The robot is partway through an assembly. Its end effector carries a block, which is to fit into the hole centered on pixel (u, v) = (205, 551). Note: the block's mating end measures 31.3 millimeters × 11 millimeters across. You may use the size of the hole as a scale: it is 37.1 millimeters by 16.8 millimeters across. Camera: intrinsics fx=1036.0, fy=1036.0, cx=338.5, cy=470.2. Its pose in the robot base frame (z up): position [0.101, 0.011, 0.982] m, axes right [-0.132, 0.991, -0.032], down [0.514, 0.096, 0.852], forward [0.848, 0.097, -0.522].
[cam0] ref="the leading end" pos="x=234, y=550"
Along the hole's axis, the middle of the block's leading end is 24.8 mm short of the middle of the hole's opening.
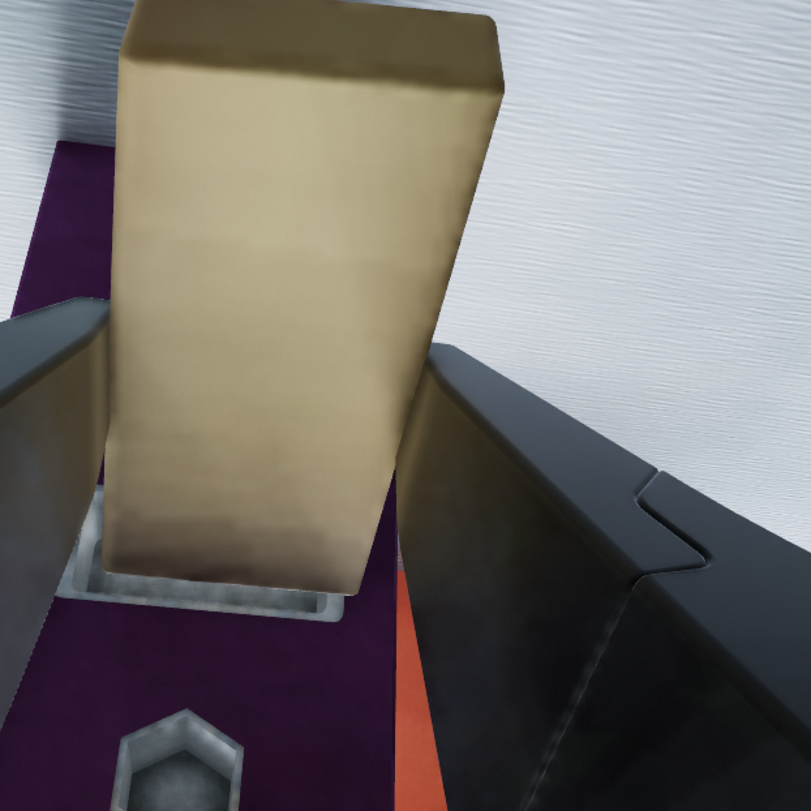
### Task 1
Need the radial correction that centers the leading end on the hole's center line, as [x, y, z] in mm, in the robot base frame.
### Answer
[0.0, -4.2, -12.0]
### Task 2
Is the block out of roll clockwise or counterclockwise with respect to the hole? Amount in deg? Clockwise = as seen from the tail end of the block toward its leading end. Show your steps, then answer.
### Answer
Across its leading end, its midline runs from x=108, y=538 to x=359, y=562
Matched to the hole, that would run from x=107, y=539 to x=359, y=561
So it's rolled about 0°
Answer: 0°
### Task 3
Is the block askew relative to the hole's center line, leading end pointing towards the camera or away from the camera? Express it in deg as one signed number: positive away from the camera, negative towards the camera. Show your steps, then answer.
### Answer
If it were straight, the block would be seen about 27° from end-on
It's seen about 35° from end-on
Its tail end leans 35 - 27 = 8° away from the camera, so its leading end points towards the camera
Answer: -8
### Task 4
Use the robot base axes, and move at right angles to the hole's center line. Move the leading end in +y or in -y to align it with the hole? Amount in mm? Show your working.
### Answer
Move right ≈ -3.9 mm, along [0.00, 1.00, -0.02]
Move away from the camera ≈ 12.1 mm, along [0.00, -0.02, -1.00]
y: -3.9 × 1.0 + 12.1 × -0.02 = -4.1 mm
Answer: 4.1 mm -y
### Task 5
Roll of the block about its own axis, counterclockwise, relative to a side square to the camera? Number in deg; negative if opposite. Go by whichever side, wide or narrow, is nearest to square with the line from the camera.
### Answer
-2
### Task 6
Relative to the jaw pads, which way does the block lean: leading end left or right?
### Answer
Right
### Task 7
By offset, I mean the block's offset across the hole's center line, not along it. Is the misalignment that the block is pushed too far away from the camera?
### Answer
No
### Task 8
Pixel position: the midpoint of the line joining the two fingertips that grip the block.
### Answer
x=277, y=354
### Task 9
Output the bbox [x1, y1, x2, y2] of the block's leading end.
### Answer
[100, 503, 359, 599]
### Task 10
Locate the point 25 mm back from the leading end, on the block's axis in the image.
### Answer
x=245, y=413
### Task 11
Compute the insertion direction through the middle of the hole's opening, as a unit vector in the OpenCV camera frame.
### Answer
[-0.13, 0.51, 0.85]
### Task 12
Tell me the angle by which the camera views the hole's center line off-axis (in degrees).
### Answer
27
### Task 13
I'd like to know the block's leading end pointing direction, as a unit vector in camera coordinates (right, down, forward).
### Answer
[-0.12, 0.63, 0.76]
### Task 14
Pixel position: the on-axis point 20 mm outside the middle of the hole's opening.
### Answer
x=209, y=483
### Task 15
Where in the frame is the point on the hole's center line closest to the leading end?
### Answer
x=210, y=464
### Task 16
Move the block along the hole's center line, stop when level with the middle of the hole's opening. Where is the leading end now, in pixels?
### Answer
x=226, y=628
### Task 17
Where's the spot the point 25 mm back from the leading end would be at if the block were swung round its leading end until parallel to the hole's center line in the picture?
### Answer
x=246, y=441
